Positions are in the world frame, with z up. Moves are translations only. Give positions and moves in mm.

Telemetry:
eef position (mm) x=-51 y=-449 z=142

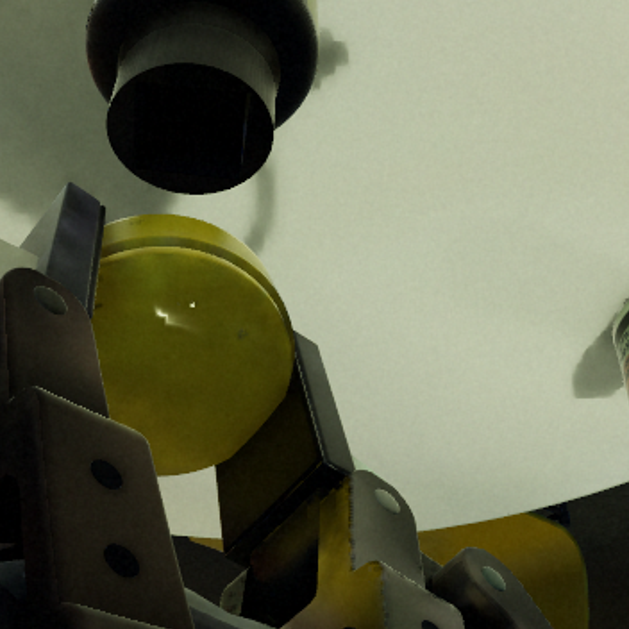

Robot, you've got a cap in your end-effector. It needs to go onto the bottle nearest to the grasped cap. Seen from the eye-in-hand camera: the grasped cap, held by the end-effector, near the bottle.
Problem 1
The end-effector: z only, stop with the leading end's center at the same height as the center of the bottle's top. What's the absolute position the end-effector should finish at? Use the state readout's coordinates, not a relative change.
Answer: x=-51 y=-449 z=103
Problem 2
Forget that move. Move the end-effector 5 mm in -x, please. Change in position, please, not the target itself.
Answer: x=-5 y=0 z=0
